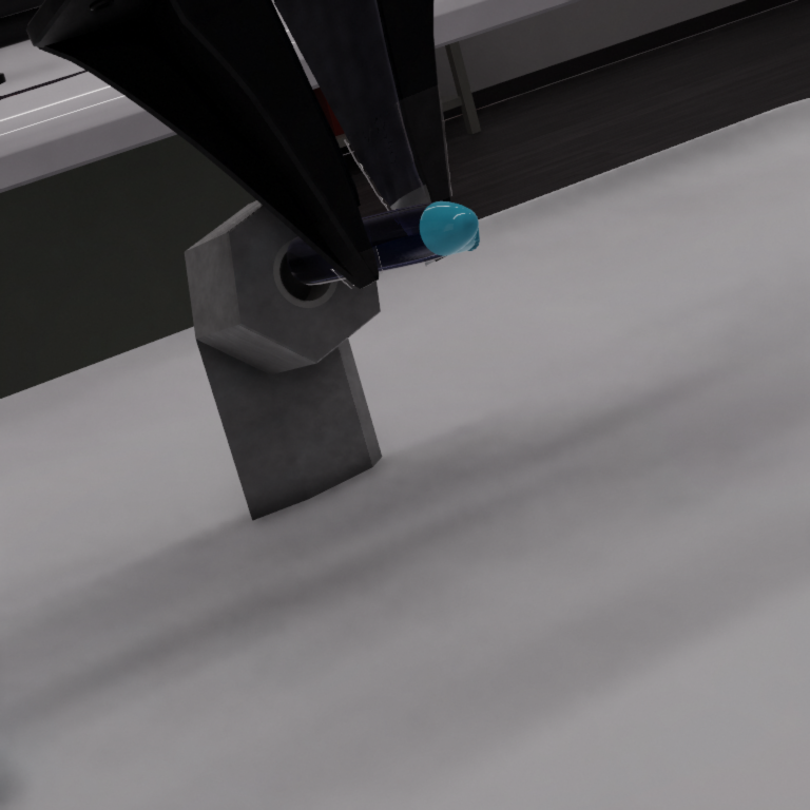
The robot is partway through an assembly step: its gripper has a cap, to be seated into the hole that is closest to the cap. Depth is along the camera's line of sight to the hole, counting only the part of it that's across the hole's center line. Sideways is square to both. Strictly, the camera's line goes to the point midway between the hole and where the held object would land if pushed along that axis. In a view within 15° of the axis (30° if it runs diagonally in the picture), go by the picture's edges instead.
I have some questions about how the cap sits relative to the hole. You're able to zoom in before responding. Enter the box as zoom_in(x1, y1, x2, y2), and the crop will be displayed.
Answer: zoom_in(260, 160, 460, 360)
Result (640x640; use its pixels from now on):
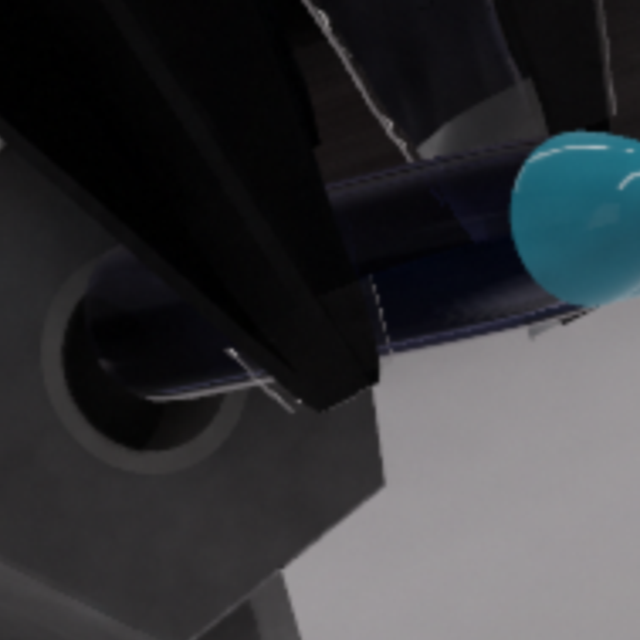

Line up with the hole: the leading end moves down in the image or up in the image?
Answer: Down

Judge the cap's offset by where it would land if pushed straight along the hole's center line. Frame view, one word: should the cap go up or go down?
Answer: down

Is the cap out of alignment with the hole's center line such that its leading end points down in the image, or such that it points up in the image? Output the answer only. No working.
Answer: Up

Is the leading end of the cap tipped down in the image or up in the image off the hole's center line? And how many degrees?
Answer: Up, 4 deg

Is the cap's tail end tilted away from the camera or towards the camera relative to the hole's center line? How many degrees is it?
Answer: Away, 1 deg

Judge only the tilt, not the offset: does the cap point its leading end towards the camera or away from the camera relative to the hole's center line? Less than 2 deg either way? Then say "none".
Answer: none

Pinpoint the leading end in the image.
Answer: (160,315)

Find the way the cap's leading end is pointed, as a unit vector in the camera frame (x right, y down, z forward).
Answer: [-0.50, 0.03, 0.86]

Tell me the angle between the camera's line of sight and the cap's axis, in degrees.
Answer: 28 deg

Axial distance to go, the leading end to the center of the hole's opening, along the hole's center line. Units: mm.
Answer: 4.1 mm

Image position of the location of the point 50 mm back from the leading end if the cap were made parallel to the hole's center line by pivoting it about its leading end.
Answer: (498,188)

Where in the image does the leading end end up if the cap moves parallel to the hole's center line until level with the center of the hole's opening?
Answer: (135,324)
